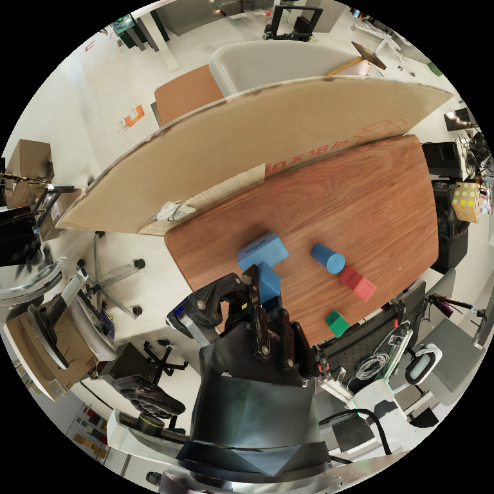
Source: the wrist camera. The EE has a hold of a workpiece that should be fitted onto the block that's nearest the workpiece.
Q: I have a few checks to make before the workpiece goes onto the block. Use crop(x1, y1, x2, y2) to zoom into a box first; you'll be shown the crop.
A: crop(200, 210, 320, 330)
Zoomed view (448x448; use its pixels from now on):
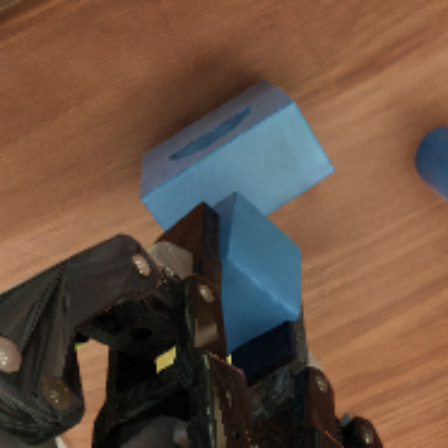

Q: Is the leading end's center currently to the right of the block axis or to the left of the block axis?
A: left

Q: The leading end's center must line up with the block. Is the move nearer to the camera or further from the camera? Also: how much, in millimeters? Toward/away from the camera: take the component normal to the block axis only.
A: nearer, 8.3 mm

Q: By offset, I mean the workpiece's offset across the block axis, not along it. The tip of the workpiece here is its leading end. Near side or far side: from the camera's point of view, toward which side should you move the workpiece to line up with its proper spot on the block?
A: Near side

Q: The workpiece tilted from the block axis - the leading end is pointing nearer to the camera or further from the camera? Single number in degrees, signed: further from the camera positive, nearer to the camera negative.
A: -14

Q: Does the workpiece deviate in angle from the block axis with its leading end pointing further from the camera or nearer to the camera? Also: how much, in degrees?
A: nearer, 14°

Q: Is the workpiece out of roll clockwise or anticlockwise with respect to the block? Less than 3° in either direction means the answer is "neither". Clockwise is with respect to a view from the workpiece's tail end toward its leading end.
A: anticlockwise

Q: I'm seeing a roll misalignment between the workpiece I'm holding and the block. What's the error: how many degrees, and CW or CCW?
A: 12° CCW

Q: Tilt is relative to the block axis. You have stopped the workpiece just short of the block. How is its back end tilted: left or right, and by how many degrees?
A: Left, 16°

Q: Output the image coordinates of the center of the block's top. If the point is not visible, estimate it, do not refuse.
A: (239, 185)

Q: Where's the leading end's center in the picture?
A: (233, 244)

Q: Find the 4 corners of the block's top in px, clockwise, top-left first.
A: (138, 198), (294, 99), (337, 171), (186, 265)

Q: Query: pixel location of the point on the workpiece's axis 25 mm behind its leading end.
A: (225, 303)

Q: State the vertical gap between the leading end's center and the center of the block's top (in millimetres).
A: 25.7 mm

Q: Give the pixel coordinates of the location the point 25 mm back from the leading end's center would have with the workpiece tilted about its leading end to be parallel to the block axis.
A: (244, 280)

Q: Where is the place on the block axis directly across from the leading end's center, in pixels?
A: (249, 211)

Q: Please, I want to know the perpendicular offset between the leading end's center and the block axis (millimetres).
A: 11.2 mm
